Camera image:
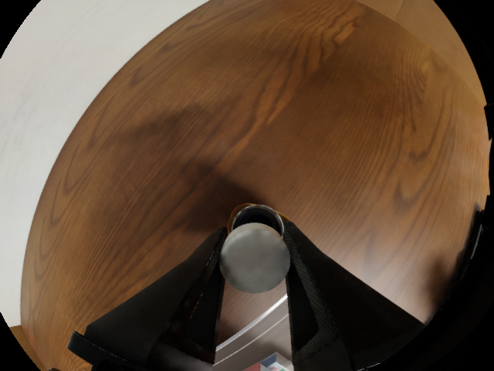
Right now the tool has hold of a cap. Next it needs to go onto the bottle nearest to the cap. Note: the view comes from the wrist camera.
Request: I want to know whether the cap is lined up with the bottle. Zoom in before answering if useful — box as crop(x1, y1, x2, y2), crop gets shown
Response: crop(180, 150, 330, 300)
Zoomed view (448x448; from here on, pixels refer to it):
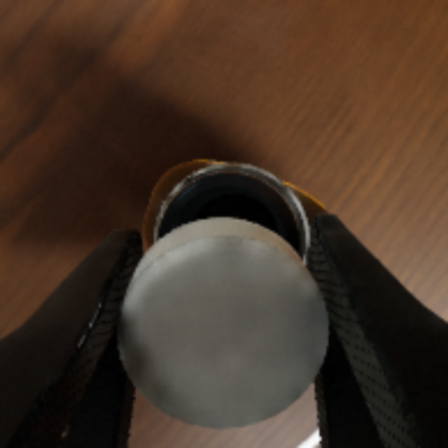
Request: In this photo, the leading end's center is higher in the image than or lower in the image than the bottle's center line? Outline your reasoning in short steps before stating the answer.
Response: Leading end at [221, 309], bottle at [227, 243]
Gap along the axis ≈ 4.7 mm
Pushed straight on, it lands at [222, 305]
Its miss has a component of 61.8 px down in the image
Scale that way ≈ 5.83 px/mm
Offset = 61.8 / 5.83 = 10.6 mm
Answer: lower
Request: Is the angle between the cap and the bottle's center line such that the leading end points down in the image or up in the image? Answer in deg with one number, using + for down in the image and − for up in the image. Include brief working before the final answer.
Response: Leading end at [221, 309]
10 mm back along its center line: [223, 331]
If it were straight, that would be at [216, 320]
The difference has a component of 10.6 px down in the image
At about 6.68 px/mm, that's 10.6 / 6.68 = 1.6 mm
Its tail end leans asin(1.6 / 10) = 9° that way, so its leading end points up in the image
Answer: -9
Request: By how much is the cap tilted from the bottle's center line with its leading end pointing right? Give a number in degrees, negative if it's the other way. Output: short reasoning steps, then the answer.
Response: Leading end at [221, 309]
10 mm back along its center line: [223, 331]
If it were straight, that would be at [216, 320]
The difference has a component of 6.8 px right
At about 6.92 px/mm, that's 6.8 / 6.92 = 1.0 mm
Its tail end leans asin(1.0 / 10) = 6° that way, so its leading end points left
Answer: -6
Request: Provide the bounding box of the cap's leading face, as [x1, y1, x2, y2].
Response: [126, 217, 314, 393]
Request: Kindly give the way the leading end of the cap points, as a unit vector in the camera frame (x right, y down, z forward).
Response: [0.01, 0.04, 1.00]
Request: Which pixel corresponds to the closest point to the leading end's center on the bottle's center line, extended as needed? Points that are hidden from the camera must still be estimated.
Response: [225, 245]
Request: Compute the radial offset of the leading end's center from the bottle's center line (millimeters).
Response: 10.6 mm
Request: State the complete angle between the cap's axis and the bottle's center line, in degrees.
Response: 11 deg
